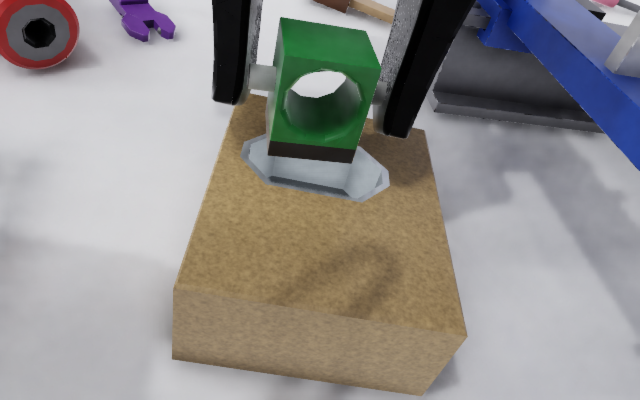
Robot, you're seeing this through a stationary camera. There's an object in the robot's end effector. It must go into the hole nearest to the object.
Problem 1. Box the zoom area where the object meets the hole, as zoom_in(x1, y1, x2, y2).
zoom_in(130, 0, 440, 310)
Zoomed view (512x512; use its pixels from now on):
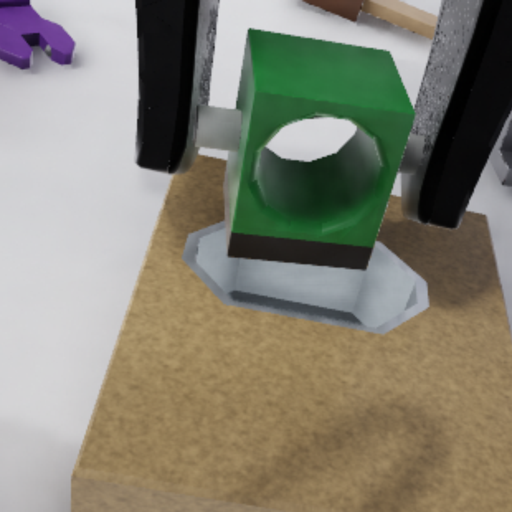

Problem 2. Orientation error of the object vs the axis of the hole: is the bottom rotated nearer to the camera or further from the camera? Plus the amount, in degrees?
nearer, 0.5°

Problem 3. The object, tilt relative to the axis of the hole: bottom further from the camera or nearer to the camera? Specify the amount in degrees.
nearer, 0.5°

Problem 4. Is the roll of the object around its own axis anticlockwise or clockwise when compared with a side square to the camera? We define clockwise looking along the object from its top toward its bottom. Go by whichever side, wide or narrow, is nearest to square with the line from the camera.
anticlockwise

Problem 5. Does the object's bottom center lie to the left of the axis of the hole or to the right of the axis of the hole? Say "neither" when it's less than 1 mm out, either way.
left

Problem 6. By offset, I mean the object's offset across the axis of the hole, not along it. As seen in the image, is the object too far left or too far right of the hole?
Too far left

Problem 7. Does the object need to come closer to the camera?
Yes.

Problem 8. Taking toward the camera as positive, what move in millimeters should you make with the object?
2.0 mm

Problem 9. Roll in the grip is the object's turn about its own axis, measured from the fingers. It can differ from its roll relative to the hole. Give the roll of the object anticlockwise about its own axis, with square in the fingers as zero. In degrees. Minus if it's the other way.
9.0

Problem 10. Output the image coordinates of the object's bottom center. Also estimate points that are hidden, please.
(292, 227)

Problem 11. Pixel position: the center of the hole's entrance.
(308, 270)

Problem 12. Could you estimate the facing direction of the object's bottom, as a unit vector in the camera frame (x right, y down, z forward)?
[-0.21, 0.73, 0.65]

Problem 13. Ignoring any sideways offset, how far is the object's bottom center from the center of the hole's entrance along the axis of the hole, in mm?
6.2 mm

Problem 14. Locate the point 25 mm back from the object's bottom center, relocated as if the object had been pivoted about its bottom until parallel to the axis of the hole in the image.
(326, 85)

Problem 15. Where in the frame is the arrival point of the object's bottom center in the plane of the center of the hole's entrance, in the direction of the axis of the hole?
(284, 257)
